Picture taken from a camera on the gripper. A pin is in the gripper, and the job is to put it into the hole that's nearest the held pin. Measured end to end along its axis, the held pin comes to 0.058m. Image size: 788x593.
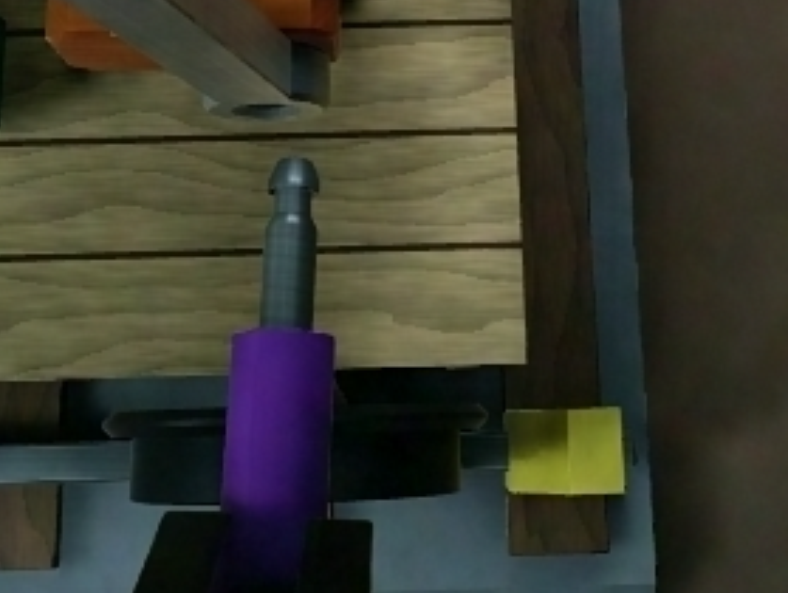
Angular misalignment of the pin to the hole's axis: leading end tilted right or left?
Right

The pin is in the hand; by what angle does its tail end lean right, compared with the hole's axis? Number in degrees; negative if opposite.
-3.5

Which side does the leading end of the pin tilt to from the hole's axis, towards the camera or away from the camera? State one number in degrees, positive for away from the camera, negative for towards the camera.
+6.1

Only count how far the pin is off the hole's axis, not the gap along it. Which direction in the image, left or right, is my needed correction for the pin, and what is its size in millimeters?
Left, 3.4 mm
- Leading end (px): [295, 161]
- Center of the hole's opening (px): [266, 110]
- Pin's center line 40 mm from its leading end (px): [273, 533]
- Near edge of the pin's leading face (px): [296, 155]
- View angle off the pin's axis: 75.2 degrees
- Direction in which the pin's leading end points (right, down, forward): [0.02, -0.92, 0.40]
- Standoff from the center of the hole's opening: 6.4 mm
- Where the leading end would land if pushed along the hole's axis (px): [295, 107]
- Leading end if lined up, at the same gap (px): [266, 164]
